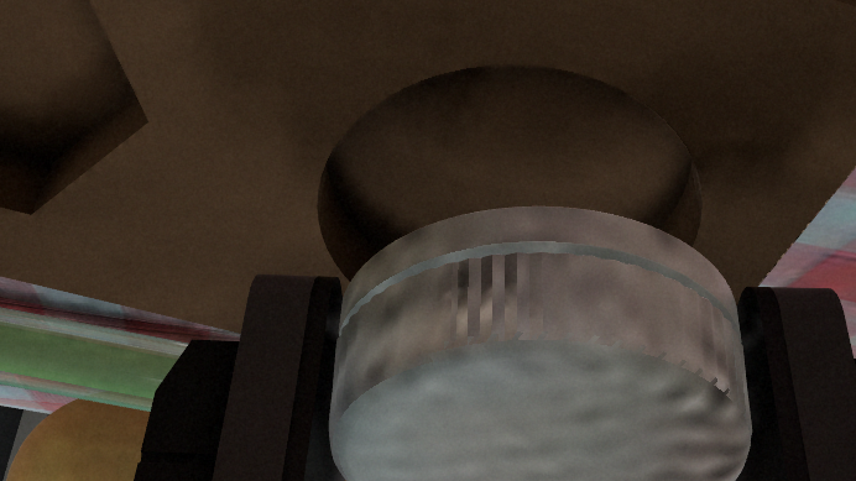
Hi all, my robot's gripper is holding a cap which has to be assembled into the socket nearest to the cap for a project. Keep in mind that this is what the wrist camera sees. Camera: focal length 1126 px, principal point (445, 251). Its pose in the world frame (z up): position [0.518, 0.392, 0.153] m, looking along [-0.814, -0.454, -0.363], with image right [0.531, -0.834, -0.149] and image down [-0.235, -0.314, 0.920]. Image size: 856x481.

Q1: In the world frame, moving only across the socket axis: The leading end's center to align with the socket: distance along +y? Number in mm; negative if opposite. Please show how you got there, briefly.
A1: Move right ≈ -2.4 mm, along [0.59, -0.80, -0.14]
Move farther from the camera ≈ 0.6 mm, along [-0.71, -0.59, 0.37]
y: -2.4 × -0.8 + 0.6 × -0.59 = 1.6 mm
Answer: +1.6
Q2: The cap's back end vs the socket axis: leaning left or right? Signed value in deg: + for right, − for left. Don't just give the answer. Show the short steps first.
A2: Leading end at (535, 331)
10 mm back along its center line: (536, 429)
If it were straight, that would be at (538, 422)
The difference has a component of 1.9 px left
At about 11.83 px/mm, that's 1.9 / 11.83 = 0.2 mm
Its back end leans asin(0.2 / 10) = 1° that way, so its leading end points right
Answer: -1
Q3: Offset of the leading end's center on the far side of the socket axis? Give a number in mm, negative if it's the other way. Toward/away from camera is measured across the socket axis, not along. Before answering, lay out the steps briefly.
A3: Leading end at (535, 331), socket at (508, 220)
Gap along the axis ≈ 15.1 mm
Pushed straight in, it lands at (532, 216)
Its miss has a component of 4.0 px closer to the camera
Scale that way ≈ 7.16 px/mm
Offset = 4.0 / 7.16 = 0.6 mm
Answer: -0.6
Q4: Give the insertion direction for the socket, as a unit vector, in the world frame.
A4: [-0.38, -0.12, -0.92]
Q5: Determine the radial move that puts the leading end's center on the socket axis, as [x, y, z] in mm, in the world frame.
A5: [-1.8, 1.6, 0.6]
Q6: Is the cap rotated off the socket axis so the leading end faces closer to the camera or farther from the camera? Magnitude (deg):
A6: 6 degrees closer
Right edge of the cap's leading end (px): (735, 331)
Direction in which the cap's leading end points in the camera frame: [0.04, -0.79, 0.62]
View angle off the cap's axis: 56 degrees
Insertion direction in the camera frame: [0.03, -0.72, 0.70]
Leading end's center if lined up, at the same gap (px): (508, 336)
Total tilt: 6 degrees
